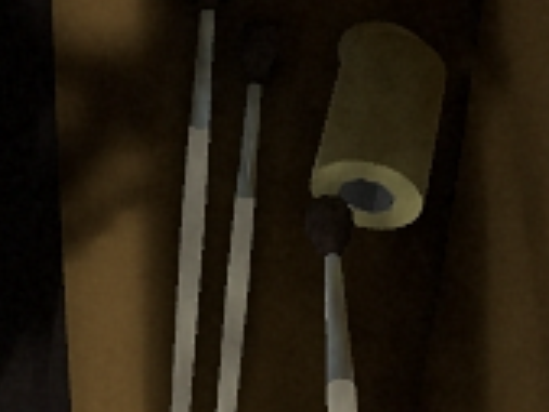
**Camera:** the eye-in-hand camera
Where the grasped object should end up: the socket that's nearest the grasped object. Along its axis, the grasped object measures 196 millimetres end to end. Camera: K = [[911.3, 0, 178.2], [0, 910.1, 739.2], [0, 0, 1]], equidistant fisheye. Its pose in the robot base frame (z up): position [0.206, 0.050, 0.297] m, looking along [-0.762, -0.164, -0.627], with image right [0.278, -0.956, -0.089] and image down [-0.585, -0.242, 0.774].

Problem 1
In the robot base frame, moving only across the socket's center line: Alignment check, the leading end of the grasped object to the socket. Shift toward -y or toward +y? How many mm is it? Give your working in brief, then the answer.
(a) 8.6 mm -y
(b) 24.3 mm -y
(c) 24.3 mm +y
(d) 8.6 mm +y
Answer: Move to the right ≈ 9.1 mm, along [0.16, -0.98, 0.13]
Move further from the camera ≈ -1.8 mm, along [-0.77, -0.20, -0.61]
y: 9.1 × -0.98 + -1.8 × -0.2 = -8.6 mm
Final answer: a

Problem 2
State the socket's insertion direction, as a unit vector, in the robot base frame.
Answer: [0.62, 0.00, -0.78]

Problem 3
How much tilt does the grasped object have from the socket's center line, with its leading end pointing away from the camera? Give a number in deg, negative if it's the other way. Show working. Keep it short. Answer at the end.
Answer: If it were straight, the grasped object would be seen about 54° from end-on
It's seen about 45° from end-on
Its rear end leans 54 - 45 = 9° nearer to the camera, so its leading end points further from the camera
Final answer: 9

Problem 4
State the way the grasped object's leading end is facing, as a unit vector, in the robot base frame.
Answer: [0.43, 0.18, -0.88]

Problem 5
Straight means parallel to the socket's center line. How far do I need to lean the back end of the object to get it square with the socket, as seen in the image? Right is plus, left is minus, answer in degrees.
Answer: -12°

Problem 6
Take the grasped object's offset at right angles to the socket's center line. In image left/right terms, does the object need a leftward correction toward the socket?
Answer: No

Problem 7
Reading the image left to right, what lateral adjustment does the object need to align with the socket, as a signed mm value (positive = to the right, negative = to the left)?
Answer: +9.1 mm

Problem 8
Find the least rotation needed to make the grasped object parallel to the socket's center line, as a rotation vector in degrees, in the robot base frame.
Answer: [-8, -12, -6]

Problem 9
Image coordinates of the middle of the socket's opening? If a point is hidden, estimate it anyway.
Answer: (366, 196)

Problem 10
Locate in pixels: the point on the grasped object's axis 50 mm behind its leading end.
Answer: (339, 357)

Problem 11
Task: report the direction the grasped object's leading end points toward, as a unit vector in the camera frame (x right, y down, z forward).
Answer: [0.03, -0.98, 0.19]

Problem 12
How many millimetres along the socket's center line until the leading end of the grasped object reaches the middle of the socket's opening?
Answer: 3.7 mm

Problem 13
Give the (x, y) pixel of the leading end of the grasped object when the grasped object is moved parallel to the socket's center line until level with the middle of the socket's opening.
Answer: (330, 191)
